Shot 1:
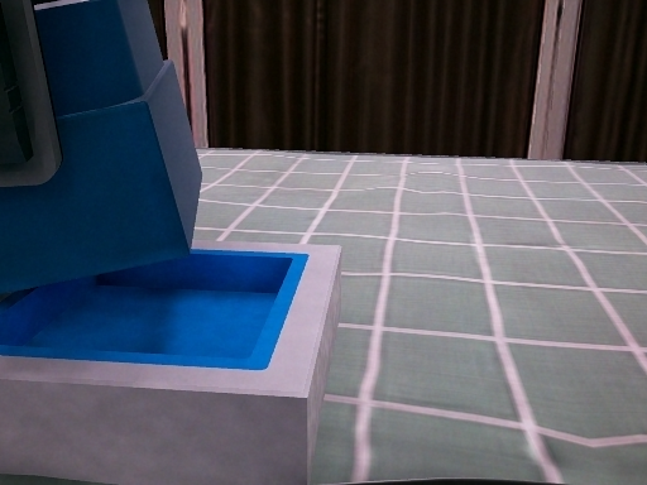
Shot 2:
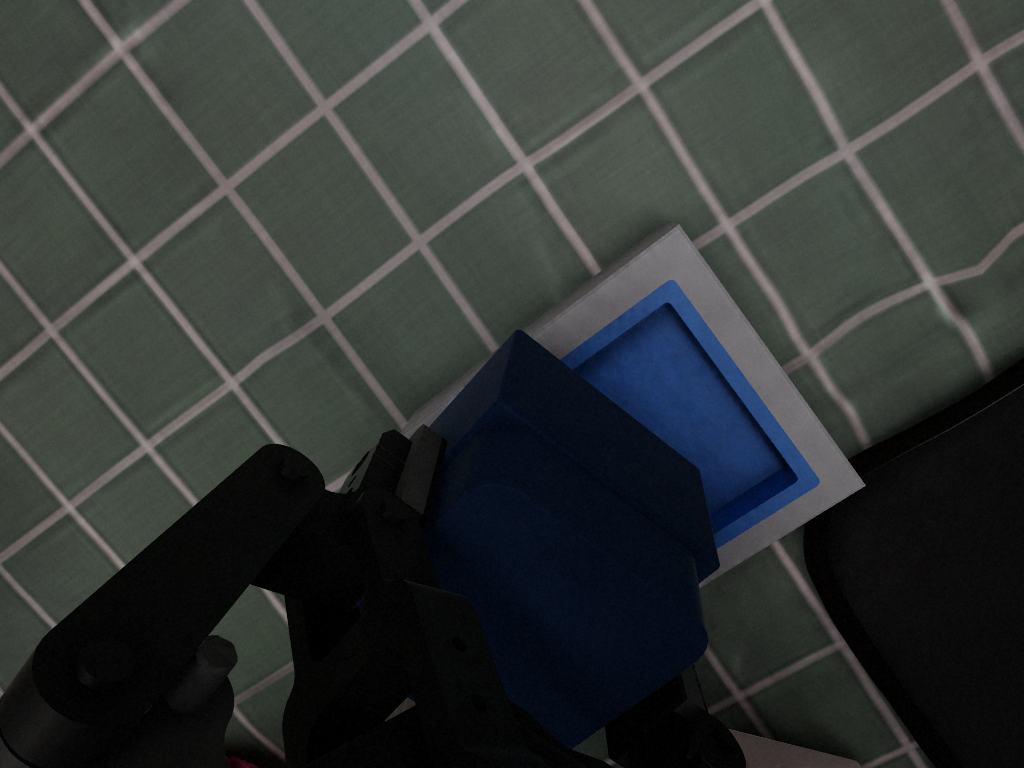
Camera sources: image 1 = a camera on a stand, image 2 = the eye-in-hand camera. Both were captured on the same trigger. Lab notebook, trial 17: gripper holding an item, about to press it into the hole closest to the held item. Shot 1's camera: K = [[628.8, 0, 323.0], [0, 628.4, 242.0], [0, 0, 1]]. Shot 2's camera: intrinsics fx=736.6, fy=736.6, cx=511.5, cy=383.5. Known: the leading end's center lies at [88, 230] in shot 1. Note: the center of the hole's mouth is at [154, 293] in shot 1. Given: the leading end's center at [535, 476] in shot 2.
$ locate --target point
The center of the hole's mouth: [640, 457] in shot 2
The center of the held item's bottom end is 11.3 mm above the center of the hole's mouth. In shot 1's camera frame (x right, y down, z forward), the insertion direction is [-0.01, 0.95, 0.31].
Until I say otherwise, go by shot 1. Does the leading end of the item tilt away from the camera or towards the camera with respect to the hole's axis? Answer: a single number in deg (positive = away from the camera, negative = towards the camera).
4

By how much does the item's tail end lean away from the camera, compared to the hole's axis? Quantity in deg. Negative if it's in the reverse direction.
-4

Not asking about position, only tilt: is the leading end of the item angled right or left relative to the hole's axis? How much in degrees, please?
12° right

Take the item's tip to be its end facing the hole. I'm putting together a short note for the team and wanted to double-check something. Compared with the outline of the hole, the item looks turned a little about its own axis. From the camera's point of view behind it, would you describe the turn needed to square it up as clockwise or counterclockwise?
Clockwise

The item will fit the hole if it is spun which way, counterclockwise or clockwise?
clockwise

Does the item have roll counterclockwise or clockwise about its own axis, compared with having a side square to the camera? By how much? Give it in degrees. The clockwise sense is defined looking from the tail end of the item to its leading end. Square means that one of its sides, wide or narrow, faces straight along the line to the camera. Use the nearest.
18° clockwise

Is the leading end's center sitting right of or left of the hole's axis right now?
Left

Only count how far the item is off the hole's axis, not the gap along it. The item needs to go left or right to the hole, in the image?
Right

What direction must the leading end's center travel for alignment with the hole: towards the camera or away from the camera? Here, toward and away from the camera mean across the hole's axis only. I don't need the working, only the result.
Towards

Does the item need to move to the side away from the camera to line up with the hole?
No
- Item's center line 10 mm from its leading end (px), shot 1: [76, 198]
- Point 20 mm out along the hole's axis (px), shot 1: [148, 220]
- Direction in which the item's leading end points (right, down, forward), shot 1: [0.16, 0.89, 0.43]
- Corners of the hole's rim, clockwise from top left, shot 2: [483, 434], [668, 300], [799, 479], [614, 596]
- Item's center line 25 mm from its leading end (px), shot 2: [527, 534]
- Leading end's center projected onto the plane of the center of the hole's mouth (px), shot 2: [537, 461]
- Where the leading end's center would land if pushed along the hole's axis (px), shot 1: [92, 267]
